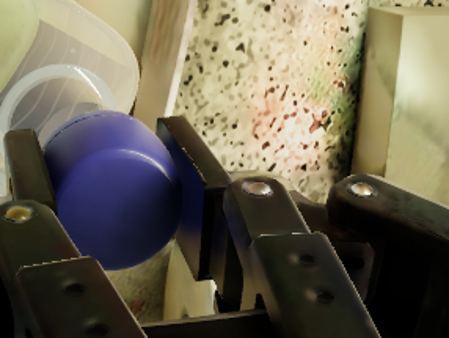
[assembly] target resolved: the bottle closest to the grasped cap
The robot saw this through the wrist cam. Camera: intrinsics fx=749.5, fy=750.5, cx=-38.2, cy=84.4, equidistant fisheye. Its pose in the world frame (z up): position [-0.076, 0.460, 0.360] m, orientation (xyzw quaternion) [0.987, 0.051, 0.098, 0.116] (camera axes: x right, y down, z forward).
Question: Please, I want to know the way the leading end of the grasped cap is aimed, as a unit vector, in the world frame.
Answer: [0.16, 0.11, -0.98]
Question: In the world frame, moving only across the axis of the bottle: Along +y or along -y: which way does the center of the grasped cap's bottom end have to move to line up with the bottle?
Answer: +y
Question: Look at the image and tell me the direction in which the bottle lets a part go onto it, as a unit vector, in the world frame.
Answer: [0.00, 0.00, -1.00]
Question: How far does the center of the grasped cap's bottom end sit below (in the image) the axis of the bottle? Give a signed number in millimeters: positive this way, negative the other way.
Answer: 1.4
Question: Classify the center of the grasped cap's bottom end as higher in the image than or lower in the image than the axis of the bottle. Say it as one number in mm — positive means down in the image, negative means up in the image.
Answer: 1.4
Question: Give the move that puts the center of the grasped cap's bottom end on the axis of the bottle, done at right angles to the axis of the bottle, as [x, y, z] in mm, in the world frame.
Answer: [-0.9, 1.3, 0.0]
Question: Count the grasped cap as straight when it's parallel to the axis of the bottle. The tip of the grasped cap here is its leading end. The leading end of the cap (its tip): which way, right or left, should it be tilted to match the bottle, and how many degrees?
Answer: Left, 9.8°
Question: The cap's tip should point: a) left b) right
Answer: a
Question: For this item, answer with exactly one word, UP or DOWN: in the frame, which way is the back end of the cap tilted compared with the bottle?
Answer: DOWN
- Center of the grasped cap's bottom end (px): (98, 168)
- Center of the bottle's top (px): (81, 149)
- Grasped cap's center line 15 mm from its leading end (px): (111, 199)
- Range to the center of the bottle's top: 17.8 cm
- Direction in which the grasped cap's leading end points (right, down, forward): [-0.01, -0.33, 0.95]
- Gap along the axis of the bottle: 9.8 mm
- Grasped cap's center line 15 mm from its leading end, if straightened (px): (123, 193)
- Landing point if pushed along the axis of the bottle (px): (84, 154)
